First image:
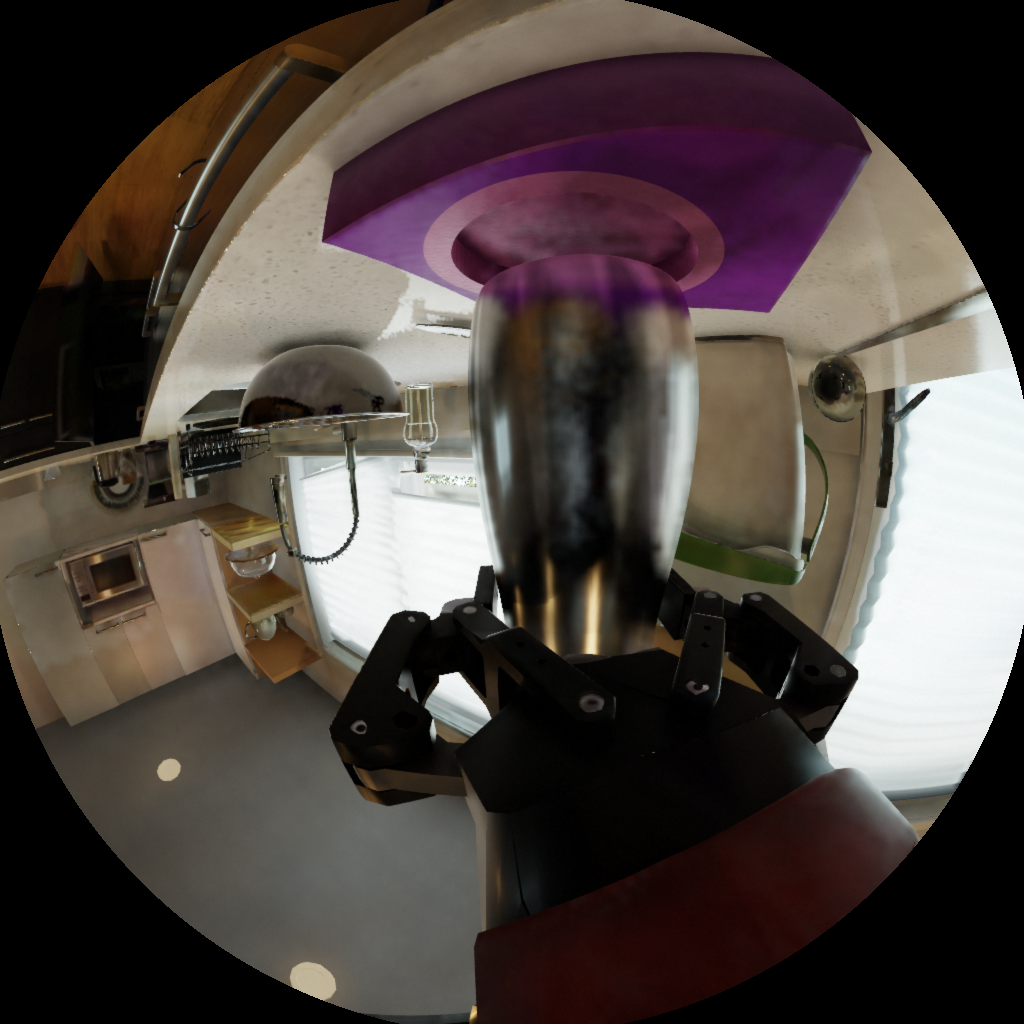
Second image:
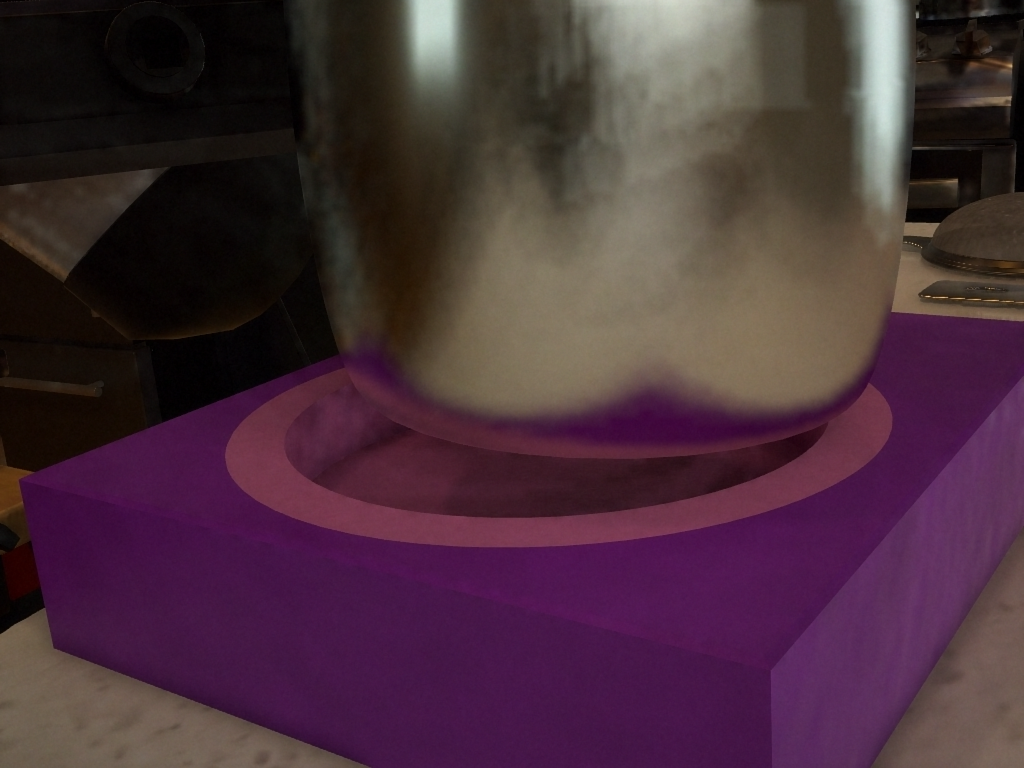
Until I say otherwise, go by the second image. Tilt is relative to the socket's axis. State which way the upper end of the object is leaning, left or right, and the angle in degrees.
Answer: Right, 3 degrees
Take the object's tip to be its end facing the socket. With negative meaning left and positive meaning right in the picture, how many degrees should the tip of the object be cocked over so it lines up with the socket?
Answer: 3°
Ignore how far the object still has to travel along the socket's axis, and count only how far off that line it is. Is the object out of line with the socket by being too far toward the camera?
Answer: Yes
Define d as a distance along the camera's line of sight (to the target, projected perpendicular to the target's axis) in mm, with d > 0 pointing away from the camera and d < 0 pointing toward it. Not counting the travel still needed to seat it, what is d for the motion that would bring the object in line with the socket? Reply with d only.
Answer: 9
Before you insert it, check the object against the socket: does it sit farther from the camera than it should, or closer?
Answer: Closer
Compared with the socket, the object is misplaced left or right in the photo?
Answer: Right
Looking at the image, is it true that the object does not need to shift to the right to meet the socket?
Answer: Yes
